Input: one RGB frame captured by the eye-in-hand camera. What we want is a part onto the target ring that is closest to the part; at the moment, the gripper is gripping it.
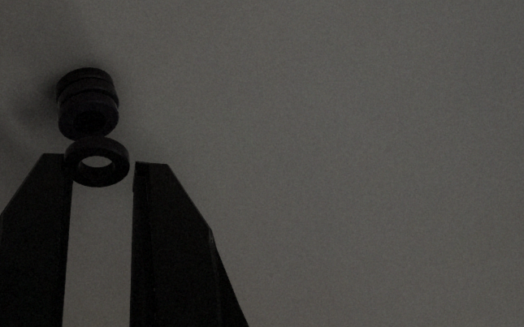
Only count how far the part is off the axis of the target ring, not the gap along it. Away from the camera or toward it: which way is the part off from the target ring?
toward
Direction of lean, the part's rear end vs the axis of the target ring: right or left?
Left
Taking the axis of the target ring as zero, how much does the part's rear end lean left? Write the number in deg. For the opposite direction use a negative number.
11
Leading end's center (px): [96, 156]
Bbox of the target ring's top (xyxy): [58, 101, 119, 143]
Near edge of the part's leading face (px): [92, 135]
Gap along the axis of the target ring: 9.6 mm
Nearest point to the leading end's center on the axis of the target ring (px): [100, 170]
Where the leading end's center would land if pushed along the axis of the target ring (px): [85, 108]
